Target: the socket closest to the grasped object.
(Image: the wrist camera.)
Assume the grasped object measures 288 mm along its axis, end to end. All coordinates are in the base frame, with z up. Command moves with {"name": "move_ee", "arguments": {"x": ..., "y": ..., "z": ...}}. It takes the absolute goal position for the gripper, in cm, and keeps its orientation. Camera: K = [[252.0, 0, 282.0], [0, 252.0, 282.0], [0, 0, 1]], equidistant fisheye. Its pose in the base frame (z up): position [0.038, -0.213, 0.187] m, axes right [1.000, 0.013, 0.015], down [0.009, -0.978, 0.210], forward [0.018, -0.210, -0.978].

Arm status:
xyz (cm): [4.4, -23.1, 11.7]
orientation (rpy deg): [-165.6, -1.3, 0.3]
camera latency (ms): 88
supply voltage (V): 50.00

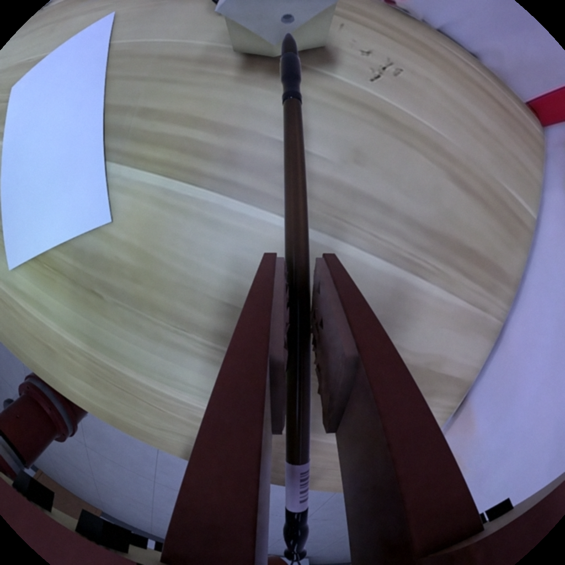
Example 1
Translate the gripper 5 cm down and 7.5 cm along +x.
{"name": "move_ee", "arguments": {"x": 11.9, "y": -23.1, "z": 6.7}}
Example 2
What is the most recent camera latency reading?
88 ms
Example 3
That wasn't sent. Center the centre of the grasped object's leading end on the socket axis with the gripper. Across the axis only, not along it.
{"name": "move_ee", "arguments": {"x": 4.5, "y": -23.0, "z": 12.0}}
